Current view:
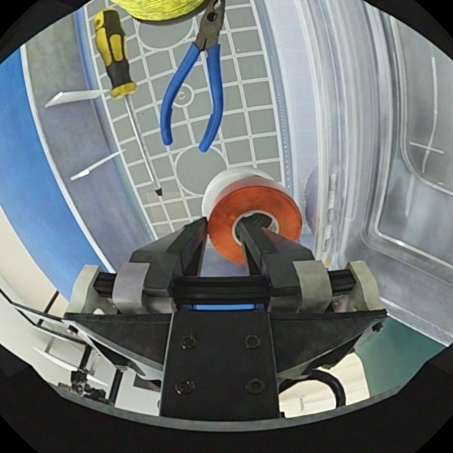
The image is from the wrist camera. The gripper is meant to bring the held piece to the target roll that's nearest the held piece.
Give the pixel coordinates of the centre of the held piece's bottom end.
(253, 218)
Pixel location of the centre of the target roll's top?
(243, 212)
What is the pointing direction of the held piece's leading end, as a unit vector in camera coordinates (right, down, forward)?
[0.04, -0.56, 0.83]
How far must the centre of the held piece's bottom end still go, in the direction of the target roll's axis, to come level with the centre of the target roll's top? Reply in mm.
11.3 mm
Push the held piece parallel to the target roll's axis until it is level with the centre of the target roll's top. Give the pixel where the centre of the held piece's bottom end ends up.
(253, 211)
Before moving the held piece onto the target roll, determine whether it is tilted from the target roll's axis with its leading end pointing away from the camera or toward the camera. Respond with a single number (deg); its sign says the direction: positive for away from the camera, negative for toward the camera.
1
